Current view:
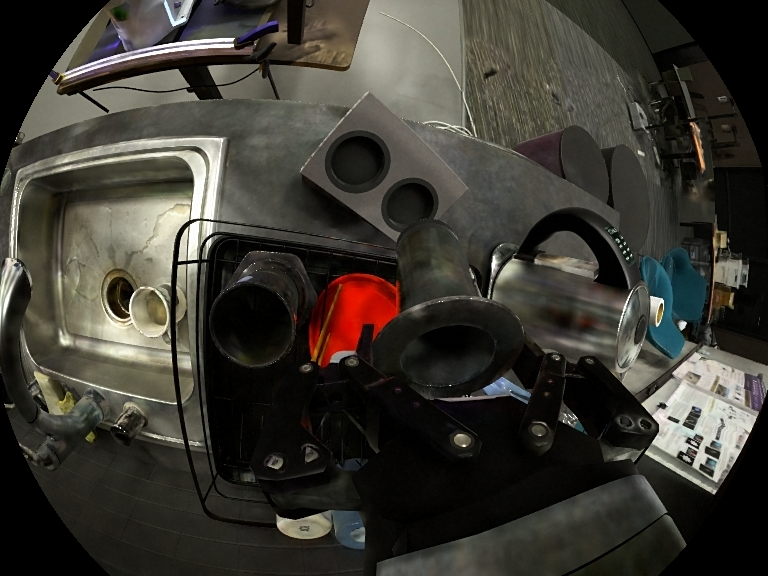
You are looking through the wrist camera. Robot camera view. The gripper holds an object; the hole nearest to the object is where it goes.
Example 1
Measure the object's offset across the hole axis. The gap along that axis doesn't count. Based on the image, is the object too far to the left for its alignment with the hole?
Yes

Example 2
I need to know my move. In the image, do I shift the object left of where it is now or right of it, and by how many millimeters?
Right of it, 9.1 mm

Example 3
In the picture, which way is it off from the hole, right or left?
left

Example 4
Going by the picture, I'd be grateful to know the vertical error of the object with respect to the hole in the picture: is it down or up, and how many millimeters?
Down, 6.9 mm

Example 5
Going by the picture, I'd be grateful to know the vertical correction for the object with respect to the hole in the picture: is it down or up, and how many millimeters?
Up, 6.9 mm

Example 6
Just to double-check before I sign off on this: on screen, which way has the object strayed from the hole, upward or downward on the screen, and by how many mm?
Downward, 6.9 mm

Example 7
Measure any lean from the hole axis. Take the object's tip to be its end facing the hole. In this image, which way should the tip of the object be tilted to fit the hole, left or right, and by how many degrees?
Left, 13 degrees
